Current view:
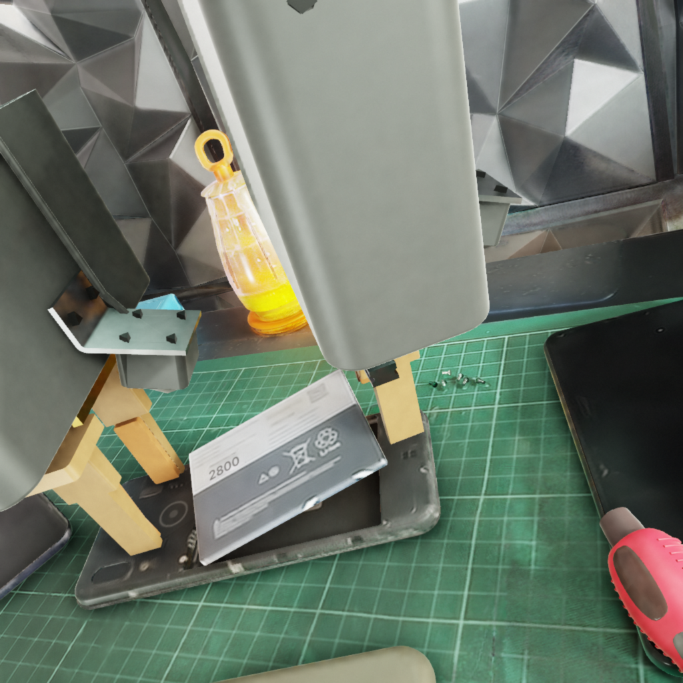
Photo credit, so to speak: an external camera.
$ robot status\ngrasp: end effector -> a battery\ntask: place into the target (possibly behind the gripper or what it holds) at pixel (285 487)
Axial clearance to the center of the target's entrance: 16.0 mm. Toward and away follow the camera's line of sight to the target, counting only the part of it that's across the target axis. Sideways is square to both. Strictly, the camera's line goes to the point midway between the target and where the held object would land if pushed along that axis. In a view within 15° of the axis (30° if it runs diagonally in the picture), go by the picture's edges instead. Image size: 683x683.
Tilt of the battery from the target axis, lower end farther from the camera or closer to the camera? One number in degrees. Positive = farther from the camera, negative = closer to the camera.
4
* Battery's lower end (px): (281,461)
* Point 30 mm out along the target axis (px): (256,435)
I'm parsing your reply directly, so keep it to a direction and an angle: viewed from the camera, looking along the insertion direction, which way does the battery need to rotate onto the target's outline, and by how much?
clockwise 14°
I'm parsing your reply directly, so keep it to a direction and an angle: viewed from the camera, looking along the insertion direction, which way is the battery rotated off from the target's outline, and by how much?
counterclockwise 14°
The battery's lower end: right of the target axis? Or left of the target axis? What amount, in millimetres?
3.5 mm right
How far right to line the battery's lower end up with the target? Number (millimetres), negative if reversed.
-3.5
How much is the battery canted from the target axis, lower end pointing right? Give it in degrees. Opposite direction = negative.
8
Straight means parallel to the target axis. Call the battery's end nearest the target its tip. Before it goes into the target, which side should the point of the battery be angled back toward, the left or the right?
It should be angled back toward the left.
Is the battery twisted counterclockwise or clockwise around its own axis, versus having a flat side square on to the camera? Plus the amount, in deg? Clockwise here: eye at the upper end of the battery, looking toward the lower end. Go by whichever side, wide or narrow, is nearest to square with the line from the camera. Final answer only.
17° clockwise
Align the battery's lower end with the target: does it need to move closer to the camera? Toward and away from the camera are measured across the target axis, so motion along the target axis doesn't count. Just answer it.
No
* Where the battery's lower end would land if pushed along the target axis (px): (296,489)
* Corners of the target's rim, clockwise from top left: (211,459), (377,414), (381,524), (181,571)
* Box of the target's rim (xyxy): [181, 414, 381, 571]
